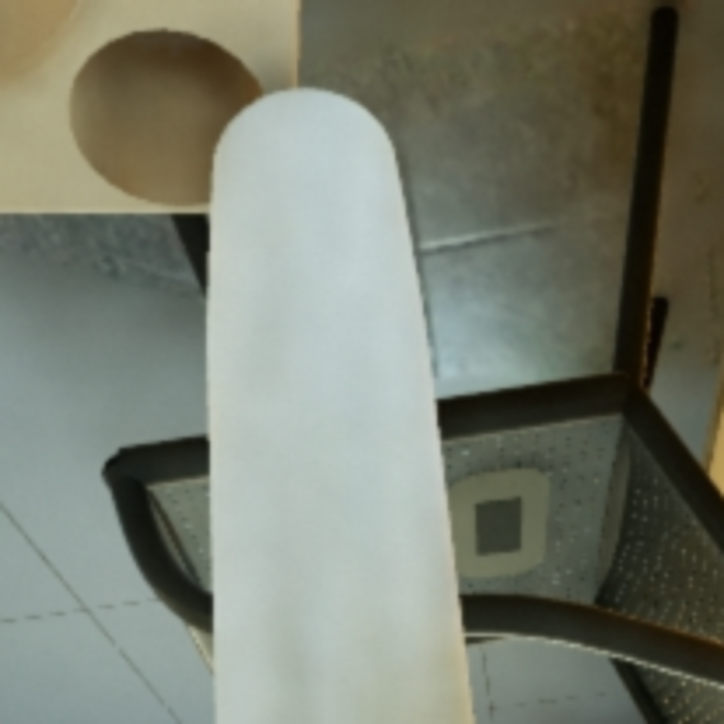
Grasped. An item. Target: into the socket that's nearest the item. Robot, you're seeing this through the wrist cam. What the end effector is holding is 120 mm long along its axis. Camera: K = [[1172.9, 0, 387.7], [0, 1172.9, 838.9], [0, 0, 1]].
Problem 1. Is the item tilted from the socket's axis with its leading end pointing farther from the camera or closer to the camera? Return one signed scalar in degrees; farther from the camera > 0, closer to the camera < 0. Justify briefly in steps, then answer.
If it were straight, the item would be seen about 43° from end-on
It's seen about 40° from end-on
Its rear end leans 43 - 40 = 3° closer to the camera, so its leading end points farther from the camera
Final answer: 3
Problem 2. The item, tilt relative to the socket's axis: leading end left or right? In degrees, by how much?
0°
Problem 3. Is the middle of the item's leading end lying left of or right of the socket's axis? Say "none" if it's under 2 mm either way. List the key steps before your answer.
Leading end at (305, 172), socket at (171, 123)
Gap along the axis ≈ 3.7 mm
Pushed straight in, it lands at (302, 137)
Its miss has a component of 130.3 px right
Scale that way ≈ 12.14 px/mm
Offset = 130.3 / 12.14 = 10.7 mm
Final answer: right
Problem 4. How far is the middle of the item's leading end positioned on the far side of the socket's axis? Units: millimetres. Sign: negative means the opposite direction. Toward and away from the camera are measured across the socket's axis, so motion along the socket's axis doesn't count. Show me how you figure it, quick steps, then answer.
Leading end at (305, 172), socket at (171, 123)
Gap along the axis ≈ 3.7 mm
Pushed straight in, it lands at (302, 137)
Its miss has a component of 13.2 px farther from the camera
Scale that way ≈ 10.55 px/mm
Offset = 13.2 / 10.55 = 1.3 mm
Final answer: 1.3
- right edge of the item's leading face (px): (396, 172)
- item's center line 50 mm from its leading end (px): (343, 710)
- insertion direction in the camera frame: [-0.08, -0.95, 0.29]
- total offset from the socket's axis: 10.8 mm
